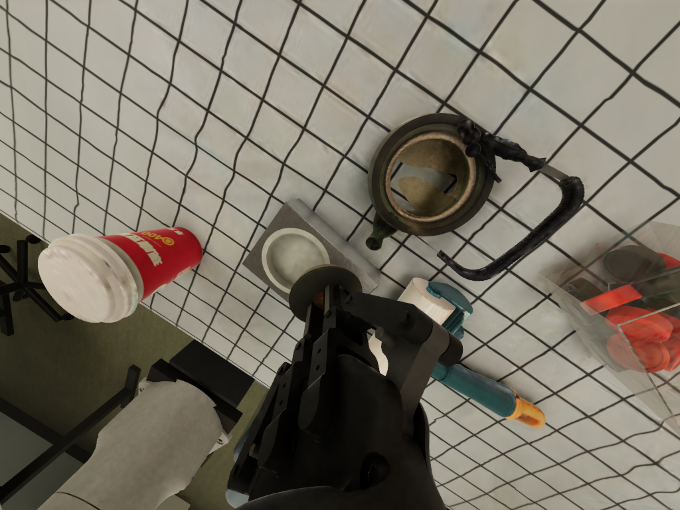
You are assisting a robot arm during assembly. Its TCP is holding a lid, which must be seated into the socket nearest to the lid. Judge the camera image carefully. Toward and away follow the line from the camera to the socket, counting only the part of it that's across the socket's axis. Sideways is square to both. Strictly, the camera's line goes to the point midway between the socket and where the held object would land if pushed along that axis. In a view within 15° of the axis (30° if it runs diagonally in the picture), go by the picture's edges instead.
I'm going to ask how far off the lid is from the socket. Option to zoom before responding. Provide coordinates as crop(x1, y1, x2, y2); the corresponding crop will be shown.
crop(170, 170, 430, 430)
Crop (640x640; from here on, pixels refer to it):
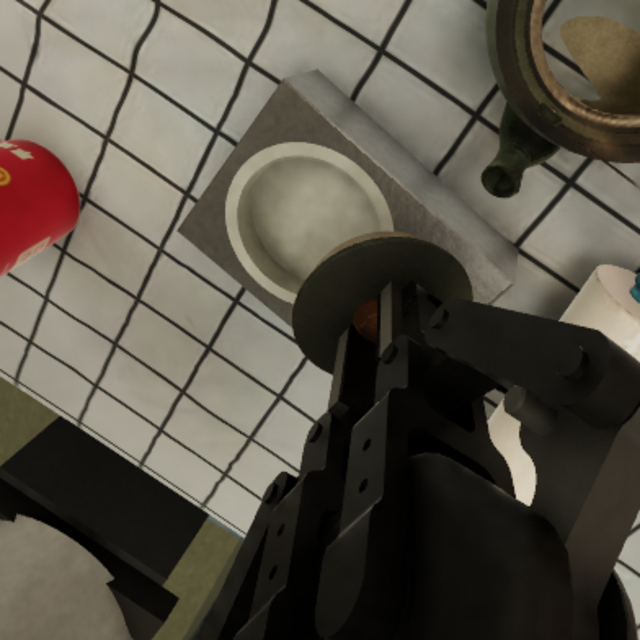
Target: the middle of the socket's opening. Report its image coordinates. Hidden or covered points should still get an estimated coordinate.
(307,230)
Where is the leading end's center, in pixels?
(379,292)
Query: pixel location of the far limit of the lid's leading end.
(340,343)
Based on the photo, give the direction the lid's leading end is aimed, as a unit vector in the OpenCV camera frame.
[-0.22, -0.50, 0.84]
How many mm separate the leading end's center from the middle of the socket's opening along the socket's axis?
27.7 mm
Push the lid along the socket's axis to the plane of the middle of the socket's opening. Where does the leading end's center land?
(398,259)
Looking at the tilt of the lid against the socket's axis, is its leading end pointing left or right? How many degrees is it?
left, 26°
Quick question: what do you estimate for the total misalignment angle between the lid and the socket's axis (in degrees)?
27°
